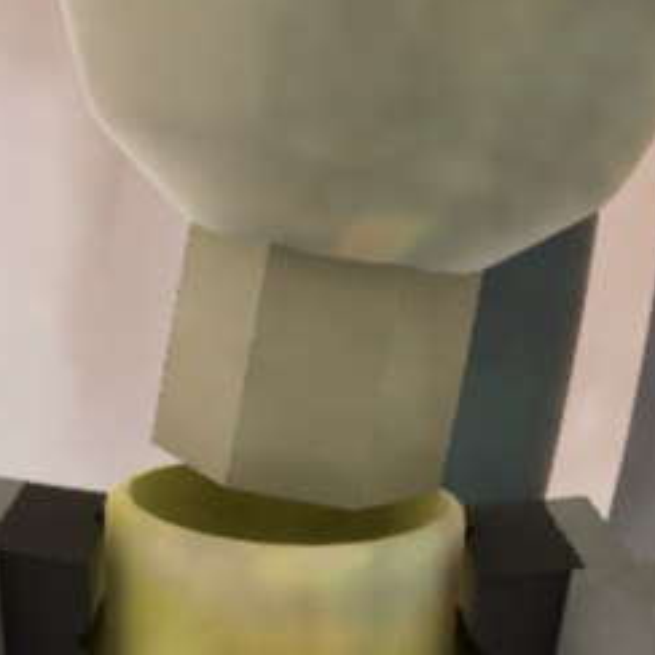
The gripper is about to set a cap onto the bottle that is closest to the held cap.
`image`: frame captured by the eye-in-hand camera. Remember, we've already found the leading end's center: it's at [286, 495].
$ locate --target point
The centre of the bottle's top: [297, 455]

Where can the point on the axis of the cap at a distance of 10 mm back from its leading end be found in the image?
[281, 588]

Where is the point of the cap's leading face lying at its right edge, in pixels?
[464, 499]

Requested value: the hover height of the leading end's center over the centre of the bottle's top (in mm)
4

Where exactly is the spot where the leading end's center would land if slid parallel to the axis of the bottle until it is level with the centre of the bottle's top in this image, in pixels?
[293, 459]

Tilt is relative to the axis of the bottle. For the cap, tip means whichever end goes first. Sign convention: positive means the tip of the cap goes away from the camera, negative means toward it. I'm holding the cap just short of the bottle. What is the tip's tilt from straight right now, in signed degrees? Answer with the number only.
3

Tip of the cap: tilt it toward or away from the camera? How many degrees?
Toward, 3°

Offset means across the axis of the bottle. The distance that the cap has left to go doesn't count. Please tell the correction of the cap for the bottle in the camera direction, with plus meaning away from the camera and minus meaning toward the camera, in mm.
+2 mm

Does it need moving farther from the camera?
Yes.

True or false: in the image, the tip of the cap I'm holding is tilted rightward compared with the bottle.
False
